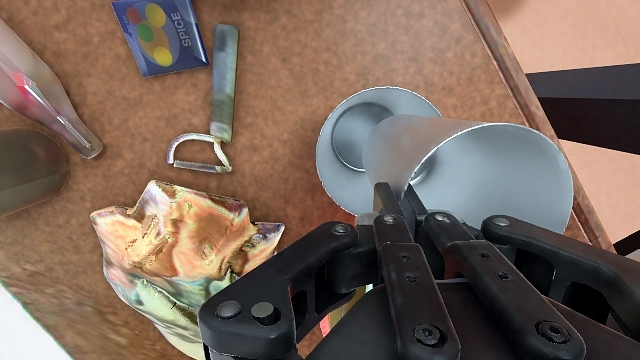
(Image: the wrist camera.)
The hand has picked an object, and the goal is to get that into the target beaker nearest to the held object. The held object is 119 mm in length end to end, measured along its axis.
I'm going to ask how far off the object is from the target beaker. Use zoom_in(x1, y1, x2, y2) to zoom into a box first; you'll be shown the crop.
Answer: zoom_in(230, 50, 510, 330)
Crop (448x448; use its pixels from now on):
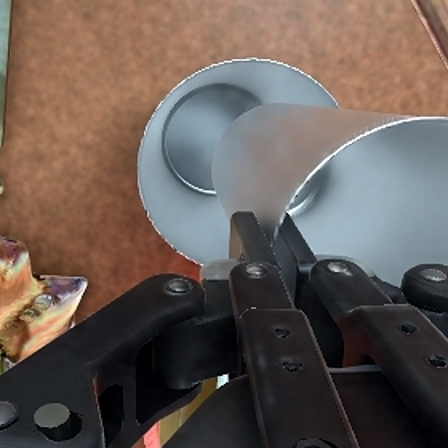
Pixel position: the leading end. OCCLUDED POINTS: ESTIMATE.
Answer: (270, 164)
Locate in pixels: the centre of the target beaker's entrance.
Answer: (245, 170)
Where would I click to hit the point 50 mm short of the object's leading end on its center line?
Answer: (311, 194)
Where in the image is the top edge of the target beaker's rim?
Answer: (250, 60)
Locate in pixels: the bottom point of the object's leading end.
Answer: (266, 220)
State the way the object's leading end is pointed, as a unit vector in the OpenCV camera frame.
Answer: [-0.11, -0.30, 0.95]
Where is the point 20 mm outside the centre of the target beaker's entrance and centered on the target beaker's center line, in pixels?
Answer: (252, 177)
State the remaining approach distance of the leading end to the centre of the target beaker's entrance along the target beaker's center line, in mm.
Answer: Hard to tell from nearly end-on: about 1 to 32 mm. A look from the side would settle it.
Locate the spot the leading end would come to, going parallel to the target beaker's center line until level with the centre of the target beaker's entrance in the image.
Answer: (260, 156)
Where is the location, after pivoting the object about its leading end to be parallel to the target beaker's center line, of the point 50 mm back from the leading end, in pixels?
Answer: (297, 185)
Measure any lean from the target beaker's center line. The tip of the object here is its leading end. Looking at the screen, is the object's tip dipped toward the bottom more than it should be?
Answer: No
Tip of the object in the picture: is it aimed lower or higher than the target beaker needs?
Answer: higher
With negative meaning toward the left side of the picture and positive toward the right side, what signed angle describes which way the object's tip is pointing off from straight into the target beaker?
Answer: -7°
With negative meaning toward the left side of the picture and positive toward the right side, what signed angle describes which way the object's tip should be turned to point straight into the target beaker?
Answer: +7°
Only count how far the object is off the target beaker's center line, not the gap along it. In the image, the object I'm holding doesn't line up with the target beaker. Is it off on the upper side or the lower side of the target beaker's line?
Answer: upper
